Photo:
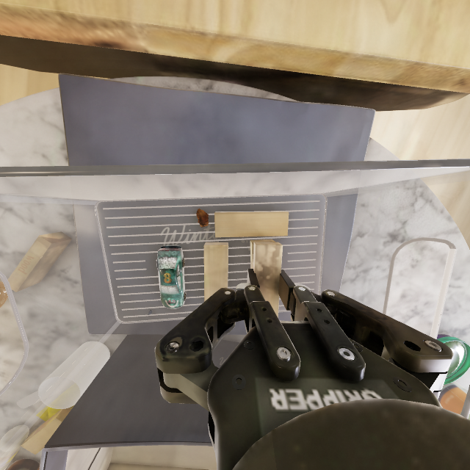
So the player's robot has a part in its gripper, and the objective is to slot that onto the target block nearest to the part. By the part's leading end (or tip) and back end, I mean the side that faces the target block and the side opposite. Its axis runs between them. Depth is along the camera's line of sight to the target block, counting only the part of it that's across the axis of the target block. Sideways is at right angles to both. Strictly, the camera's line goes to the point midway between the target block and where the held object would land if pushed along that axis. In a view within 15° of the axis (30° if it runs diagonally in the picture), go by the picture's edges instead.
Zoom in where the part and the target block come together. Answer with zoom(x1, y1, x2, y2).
zoom(190, 220, 320, 350)
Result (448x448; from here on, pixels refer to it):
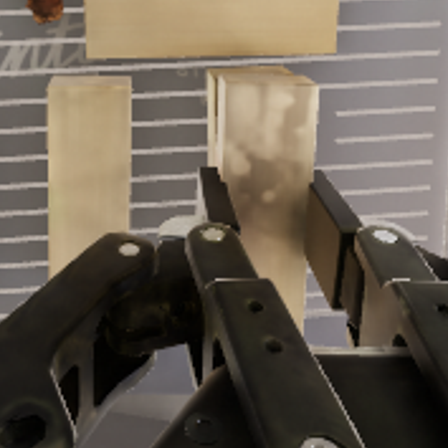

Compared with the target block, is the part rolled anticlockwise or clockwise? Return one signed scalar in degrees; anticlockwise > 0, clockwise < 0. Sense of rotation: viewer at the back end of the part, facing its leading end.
-4

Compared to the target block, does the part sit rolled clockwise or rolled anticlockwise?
clockwise

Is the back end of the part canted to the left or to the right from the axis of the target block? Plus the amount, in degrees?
left, 1°

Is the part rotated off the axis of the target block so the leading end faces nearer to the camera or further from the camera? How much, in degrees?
further, 4°

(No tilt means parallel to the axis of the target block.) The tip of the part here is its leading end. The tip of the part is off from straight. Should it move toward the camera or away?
toward

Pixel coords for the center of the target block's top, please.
(255,193)

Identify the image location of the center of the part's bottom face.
(255,196)

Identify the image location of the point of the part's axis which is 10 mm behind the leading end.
(262,210)

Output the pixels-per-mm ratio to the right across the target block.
3.2

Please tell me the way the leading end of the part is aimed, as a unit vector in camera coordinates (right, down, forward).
[-0.02, -0.13, 0.99]

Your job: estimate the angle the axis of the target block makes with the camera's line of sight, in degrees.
28°

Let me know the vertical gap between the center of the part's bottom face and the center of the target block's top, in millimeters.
6.4 mm

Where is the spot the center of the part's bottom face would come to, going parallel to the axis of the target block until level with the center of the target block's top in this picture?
(250,187)

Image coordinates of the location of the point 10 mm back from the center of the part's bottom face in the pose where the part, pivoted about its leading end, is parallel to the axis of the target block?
(263,212)
